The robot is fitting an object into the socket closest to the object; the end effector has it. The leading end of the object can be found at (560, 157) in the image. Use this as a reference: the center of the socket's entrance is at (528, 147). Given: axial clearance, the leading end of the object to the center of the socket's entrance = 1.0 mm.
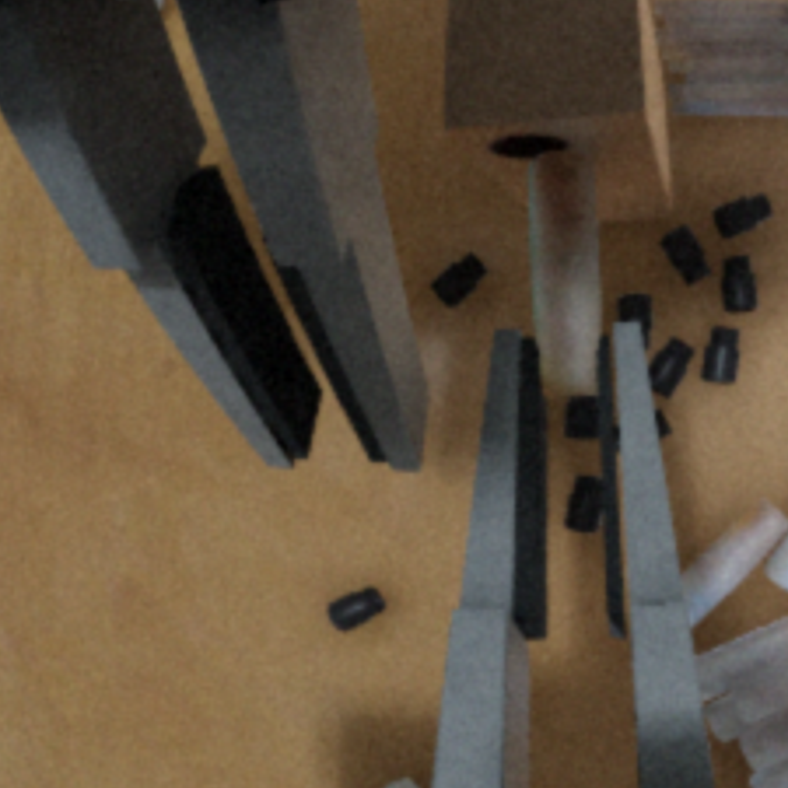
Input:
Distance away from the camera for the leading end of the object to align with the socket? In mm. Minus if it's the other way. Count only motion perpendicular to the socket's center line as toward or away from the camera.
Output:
-2.6

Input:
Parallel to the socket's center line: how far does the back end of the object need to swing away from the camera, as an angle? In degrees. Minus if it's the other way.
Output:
-1

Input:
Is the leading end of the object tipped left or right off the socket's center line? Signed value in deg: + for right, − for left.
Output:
0

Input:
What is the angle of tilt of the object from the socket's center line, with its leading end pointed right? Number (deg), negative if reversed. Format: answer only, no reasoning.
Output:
0

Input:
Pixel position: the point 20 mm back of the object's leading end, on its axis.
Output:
(565, 280)

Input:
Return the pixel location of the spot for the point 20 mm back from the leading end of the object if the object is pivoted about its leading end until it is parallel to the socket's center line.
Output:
(564, 280)

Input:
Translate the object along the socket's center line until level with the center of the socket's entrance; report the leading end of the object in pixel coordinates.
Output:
(560, 151)
